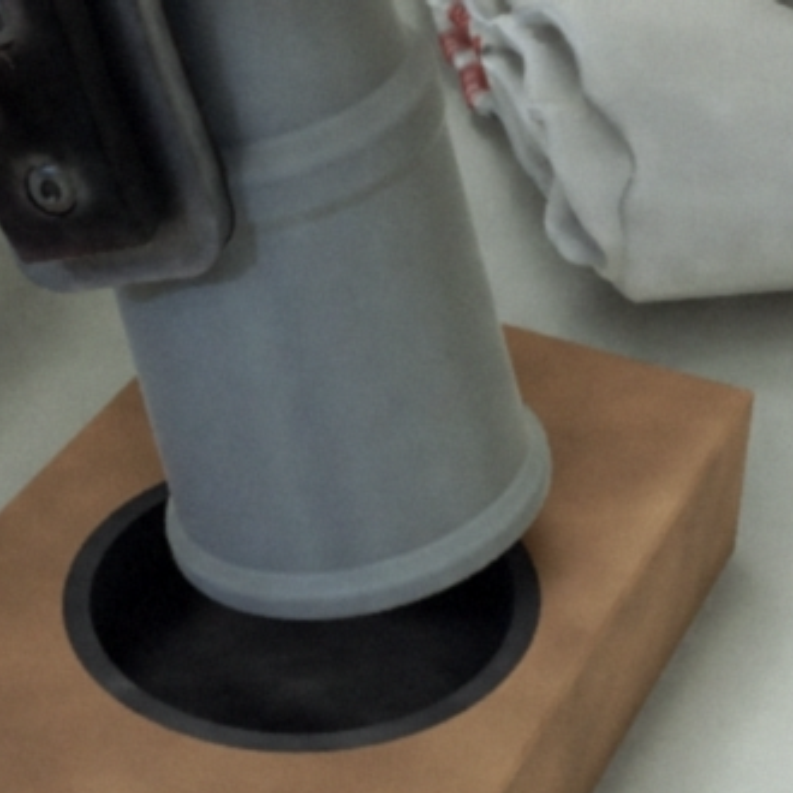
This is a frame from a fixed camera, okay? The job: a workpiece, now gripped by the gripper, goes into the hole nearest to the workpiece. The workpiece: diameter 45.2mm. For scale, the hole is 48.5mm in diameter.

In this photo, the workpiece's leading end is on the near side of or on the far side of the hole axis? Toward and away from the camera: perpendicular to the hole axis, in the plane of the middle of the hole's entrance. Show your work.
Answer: Leading end at x=362, y=502, hole at x=304, y=591
Gap along the axis ≈ 6.1 mm
Pushed straight in, it lands at x=363, y=544
Its miss has a component of 47.2 px to the far side
Scale that way ≈ 5.35 px/mm
Offset = 47.2 / 5.35 = 8.8 mm
So: Far side
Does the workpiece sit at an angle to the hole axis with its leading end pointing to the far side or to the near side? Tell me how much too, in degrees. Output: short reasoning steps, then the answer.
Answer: If it were straight, the workpiece would be seen about 53° from end-on
It's seen about 57° from end-on
Its back end leans 57 - 53 = 4° to the far side, so its leading end points to the near side
So: 4 degrees to the near side
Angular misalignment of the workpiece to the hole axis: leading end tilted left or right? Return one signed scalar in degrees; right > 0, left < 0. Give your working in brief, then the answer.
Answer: Leading end at x=362, y=502
50 mm back along its center line: x=251, y=104
If it were straight, that would be at x=359, y=107
The difference has a component of 107.9 px left
At about 9.9 px/mm, that's 107.9 / 9.9 = 10.9 mm
Its back end leans asin(10.9 / 50) = 13° that way, so its leading end points right
So: 13
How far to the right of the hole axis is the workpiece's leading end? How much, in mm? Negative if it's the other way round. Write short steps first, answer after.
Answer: Leading end at x=362, y=502, hole at x=304, y=591
Gap along the axis ≈ 6.1 mm
Pushed straight in, it lands at x=363, y=544
Its miss has a component of 59.1 px right
Scale that way ≈ 8.65 px/mm
Offset = 59.1 / 8.65 = 6.8 mm
So: 6.8
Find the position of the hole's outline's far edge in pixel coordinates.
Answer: x=304, y=466
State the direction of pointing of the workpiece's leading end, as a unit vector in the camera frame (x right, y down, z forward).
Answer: [0.15, 0.74, 0.66]
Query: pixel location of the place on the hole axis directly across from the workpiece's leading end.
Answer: x=303, y=549
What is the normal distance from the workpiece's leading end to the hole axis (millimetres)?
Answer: 11.1
